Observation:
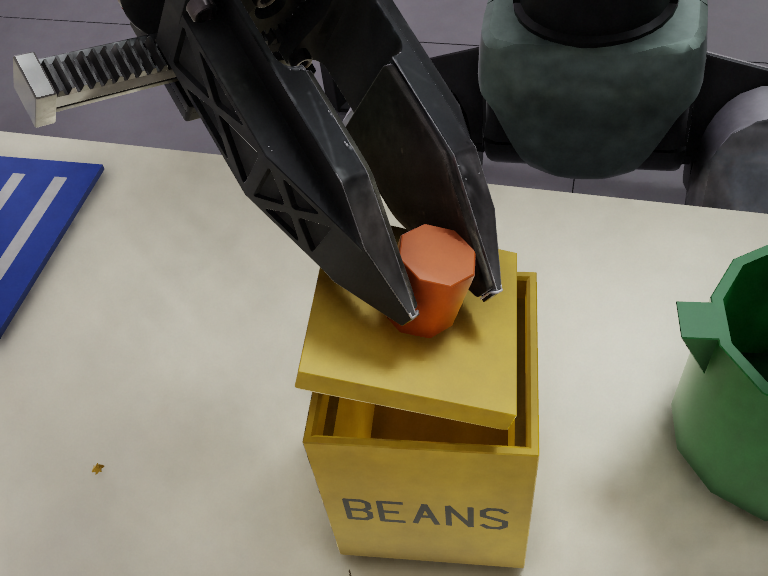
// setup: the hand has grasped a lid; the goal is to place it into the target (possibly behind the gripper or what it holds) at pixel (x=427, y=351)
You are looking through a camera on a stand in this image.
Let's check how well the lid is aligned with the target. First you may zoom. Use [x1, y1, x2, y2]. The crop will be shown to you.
[200, 110, 640, 550]
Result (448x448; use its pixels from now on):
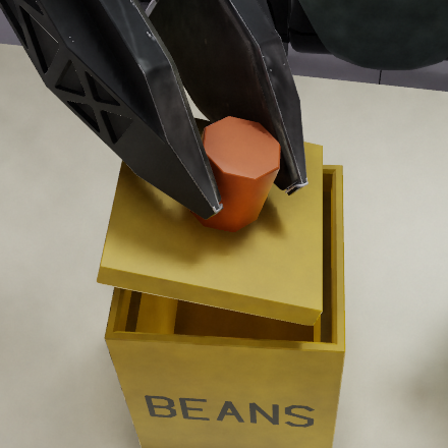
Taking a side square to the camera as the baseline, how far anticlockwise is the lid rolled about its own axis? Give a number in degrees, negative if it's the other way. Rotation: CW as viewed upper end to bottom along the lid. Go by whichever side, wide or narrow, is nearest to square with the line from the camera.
12
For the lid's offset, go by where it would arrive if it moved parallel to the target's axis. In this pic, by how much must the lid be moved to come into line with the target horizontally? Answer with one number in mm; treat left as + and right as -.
-3.5 mm
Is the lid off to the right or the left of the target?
It's off to the left.
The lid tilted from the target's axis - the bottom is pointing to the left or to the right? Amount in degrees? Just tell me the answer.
16° left
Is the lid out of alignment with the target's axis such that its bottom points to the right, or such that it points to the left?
left
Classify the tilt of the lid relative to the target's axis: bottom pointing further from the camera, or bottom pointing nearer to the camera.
further
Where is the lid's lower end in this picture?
[213, 221]
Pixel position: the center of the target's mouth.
[231, 245]
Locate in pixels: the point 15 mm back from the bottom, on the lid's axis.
[229, 180]
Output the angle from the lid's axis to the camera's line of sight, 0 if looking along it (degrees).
38
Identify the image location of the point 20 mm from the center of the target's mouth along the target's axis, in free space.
[227, 192]
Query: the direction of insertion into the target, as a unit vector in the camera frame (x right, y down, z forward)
[0.09, 0.63, 0.77]
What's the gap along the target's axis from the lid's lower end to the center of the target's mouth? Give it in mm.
10.3 mm
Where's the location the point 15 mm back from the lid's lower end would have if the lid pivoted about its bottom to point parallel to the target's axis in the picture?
[209, 178]
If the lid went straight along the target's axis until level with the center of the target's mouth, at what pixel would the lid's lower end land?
[216, 247]
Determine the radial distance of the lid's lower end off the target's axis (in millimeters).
3.5
